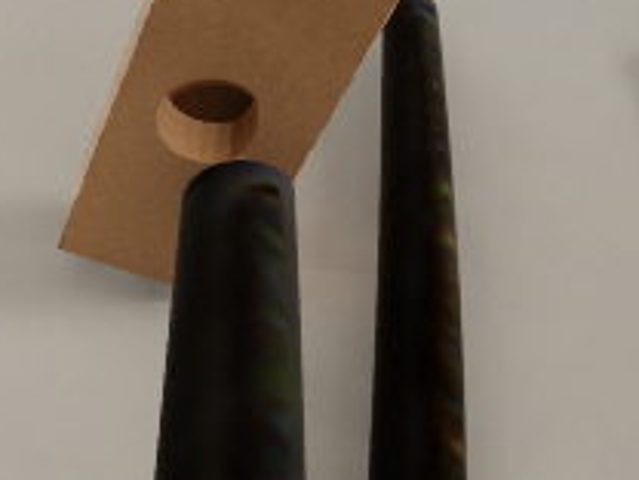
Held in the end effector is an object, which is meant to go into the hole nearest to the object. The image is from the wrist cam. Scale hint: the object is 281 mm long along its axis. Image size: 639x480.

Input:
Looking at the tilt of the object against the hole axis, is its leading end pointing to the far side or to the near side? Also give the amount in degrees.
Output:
far side, 1 deg

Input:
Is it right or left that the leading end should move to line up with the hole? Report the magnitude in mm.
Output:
left, 6.7 mm

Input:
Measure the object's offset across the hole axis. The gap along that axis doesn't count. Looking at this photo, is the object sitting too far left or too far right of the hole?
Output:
It's sitting too far right.

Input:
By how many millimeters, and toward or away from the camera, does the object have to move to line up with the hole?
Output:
3.4 mm away from the camera.

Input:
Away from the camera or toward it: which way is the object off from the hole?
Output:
toward

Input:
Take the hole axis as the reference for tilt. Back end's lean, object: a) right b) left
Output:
a

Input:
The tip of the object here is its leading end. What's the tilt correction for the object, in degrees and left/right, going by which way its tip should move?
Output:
2° right

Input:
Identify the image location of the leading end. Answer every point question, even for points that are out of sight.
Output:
(239, 203)

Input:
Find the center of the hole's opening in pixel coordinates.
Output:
(208, 120)

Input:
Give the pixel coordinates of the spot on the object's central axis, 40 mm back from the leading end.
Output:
(234, 392)

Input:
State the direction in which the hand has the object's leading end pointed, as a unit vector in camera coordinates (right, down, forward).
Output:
[0.05, -0.71, 0.70]

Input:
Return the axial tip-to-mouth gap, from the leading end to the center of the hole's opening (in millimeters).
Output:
27.8 mm

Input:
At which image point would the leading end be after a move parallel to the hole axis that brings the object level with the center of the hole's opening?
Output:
(246, 108)
